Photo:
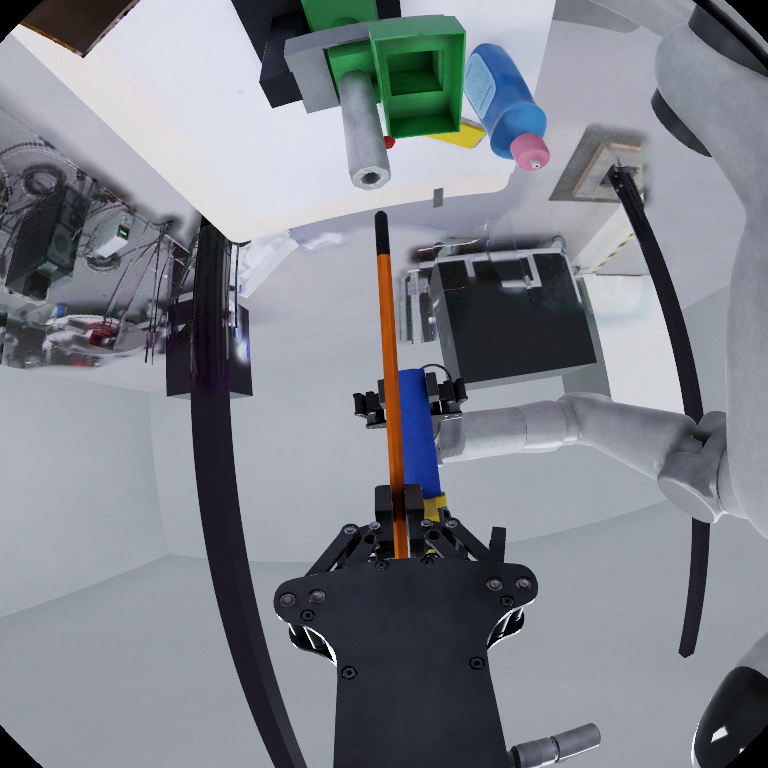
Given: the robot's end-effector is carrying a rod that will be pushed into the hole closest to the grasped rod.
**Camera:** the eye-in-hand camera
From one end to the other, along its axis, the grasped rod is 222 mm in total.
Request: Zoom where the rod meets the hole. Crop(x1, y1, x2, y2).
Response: crop(320, 140, 430, 250)
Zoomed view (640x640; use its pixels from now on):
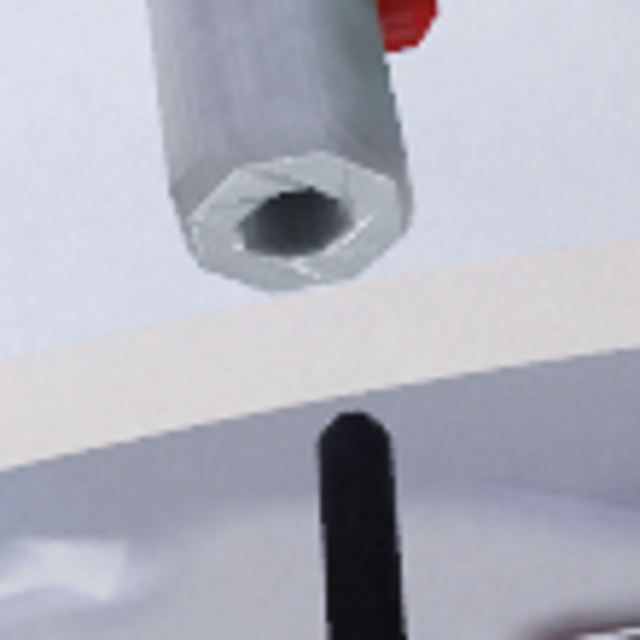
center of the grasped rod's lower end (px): [352, 420]
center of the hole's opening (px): [298, 227]
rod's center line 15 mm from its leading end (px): [361, 557]
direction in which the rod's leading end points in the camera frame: [-0.06, -1.00, 0.07]
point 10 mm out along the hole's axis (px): [310, 299]
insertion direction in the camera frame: [-0.13, -0.98, 0.14]
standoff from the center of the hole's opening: 27.6 mm
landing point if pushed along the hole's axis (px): [317, 209]
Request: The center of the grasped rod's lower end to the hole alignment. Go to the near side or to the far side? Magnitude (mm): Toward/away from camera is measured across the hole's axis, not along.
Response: far side, 2.4 mm
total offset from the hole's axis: 3.2 mm
